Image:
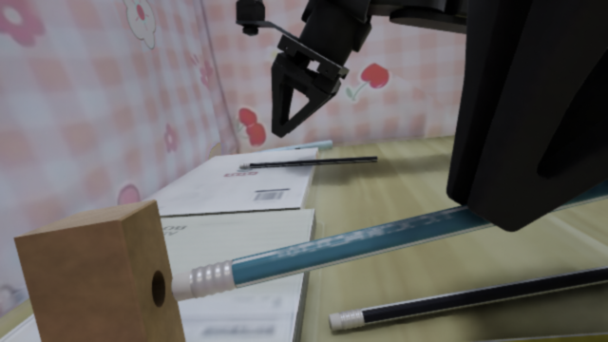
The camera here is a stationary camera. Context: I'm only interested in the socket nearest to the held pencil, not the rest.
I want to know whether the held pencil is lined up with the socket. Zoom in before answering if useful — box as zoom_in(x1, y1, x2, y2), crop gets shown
zoom_in(150, 132, 360, 342)
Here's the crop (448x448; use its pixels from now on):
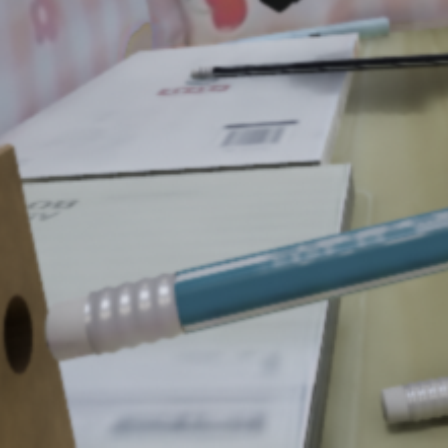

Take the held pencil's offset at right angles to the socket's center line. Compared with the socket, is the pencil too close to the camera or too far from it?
Too close

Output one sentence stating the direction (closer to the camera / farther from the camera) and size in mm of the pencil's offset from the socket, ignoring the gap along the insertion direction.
The pencil is 2.0 mm closer to the camera.

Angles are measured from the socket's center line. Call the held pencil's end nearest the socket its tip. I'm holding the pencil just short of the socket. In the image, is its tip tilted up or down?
Down

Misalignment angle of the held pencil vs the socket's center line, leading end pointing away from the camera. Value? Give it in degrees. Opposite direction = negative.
4.7

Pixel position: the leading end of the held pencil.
(53,333)

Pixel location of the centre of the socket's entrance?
(18,333)

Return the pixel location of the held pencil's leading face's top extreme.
(50,303)

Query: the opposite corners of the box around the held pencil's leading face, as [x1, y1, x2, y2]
[41, 304, 65, 363]

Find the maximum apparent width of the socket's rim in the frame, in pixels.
80 px

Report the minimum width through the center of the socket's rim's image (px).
29 px

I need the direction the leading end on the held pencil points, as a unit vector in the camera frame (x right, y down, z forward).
[-0.97, 0.21, -0.07]

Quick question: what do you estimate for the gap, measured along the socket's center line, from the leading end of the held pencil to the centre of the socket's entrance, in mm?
4.6 mm

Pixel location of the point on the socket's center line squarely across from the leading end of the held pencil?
(58,325)

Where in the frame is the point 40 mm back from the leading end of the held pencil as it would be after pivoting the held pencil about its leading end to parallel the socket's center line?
(383,264)

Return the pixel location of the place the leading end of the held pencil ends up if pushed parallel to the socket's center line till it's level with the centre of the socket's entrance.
(12,341)
